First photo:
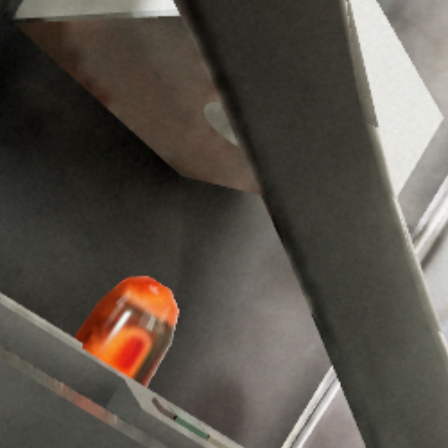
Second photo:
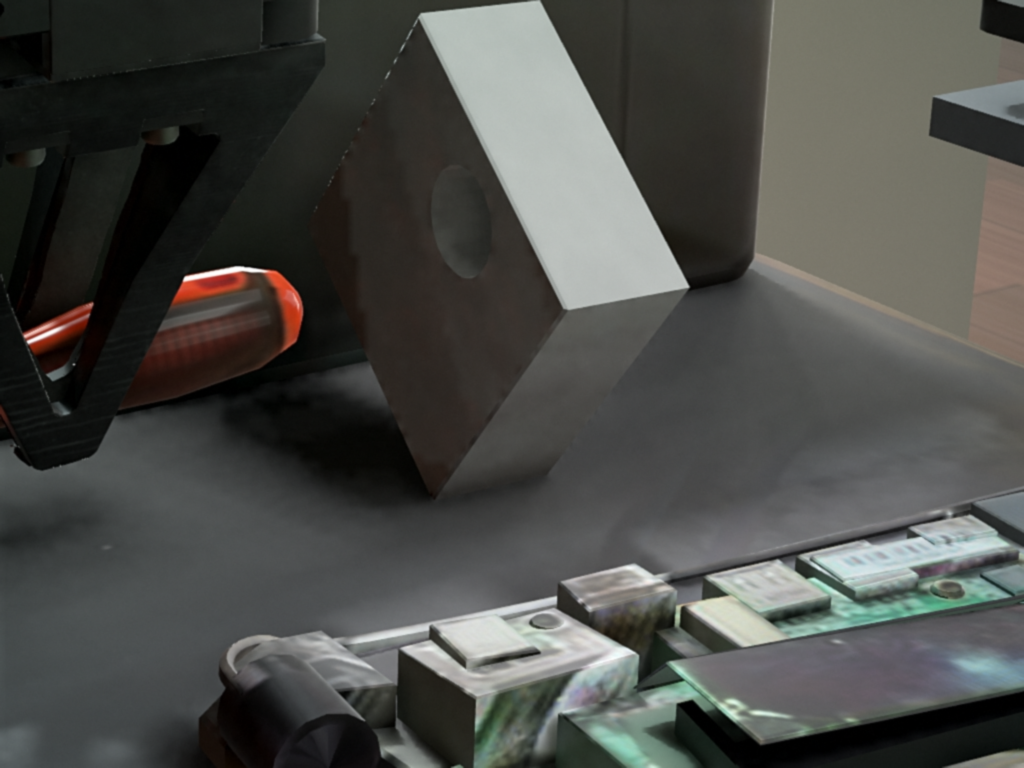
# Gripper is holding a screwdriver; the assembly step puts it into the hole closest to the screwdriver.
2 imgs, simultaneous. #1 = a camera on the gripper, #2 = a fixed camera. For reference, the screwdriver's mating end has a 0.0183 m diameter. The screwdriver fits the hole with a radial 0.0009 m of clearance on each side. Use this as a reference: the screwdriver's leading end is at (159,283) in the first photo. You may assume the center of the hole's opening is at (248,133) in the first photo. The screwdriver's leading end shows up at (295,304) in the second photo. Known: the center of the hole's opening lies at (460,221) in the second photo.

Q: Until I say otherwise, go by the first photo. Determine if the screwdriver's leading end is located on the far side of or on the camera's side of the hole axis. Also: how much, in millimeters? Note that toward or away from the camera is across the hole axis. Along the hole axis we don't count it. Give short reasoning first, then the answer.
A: The first photo: leading end at (159,283), hole at (248,133)
The second photo: leading end at (295,304), hole at (460,221)
Let g be the gap along the axis, d the offset away from the first photo's camera, and s the offset to the right in the first photo
s ≈ 0.0 mm
In the first photo it looks 34.7 mm out along the axis: 0.94 g + 0.34 d = 34.7
In the second photo it looks 9.4 mm across the axis (down is positive): 0.95 d + 0.3 s = 9.4
Solving: g = 33.3 mm, d = 9.9 mm
Answer: 9.9 mm to the far side
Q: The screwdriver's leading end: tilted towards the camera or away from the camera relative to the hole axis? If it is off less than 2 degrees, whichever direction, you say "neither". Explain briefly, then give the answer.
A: If it were straight, the screwdriver would be seen about 85° from end-on
It's seen about 90° from end-on
Its back end leans 90 - 85 = 5° away from the camera, so its leading end points towards the camera
Answer: Towards
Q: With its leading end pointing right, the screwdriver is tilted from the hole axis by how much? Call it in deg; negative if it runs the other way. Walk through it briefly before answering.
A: Leading end at (159,283)
10 mm back along its center line: (134,323)
If it were straight, that would be at (135,324)
The difference has a component of 1.2 px left
At about 4.73 px/mm, that's 1.2 / 4.73 = 0.3 mm
Its back end leans asin(0.3 / 10) = 2° that way, so its leading end points right
Answer: +2
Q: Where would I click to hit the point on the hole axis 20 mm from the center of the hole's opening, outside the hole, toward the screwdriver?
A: (196,220)
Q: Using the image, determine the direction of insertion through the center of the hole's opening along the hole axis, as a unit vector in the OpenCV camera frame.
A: [0.51, -0.86, 0.01]
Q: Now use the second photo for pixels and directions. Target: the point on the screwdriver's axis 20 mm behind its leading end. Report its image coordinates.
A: (189,332)
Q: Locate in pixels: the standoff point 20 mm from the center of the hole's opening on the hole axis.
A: (362,237)
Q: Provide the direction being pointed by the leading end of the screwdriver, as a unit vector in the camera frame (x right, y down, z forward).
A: [0.85, -0.25, 0.46]
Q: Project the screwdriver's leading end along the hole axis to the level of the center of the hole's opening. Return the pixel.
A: (460,275)
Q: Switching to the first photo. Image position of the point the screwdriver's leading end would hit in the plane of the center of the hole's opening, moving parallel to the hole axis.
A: (240,147)
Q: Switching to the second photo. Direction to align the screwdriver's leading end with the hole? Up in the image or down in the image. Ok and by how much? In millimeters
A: 9.4 mm up
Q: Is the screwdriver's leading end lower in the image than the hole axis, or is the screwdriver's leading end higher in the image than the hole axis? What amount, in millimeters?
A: 9.4 mm lower
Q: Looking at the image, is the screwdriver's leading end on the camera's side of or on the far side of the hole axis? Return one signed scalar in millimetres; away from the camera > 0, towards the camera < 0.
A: +3.1
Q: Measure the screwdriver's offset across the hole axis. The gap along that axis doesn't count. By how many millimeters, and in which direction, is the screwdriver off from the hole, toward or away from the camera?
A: 3.1 mm away from the camera
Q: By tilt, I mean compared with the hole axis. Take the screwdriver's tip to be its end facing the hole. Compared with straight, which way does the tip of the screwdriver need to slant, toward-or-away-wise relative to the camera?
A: Away from the camera
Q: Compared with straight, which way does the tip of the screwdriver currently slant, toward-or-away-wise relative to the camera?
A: Toward the camera
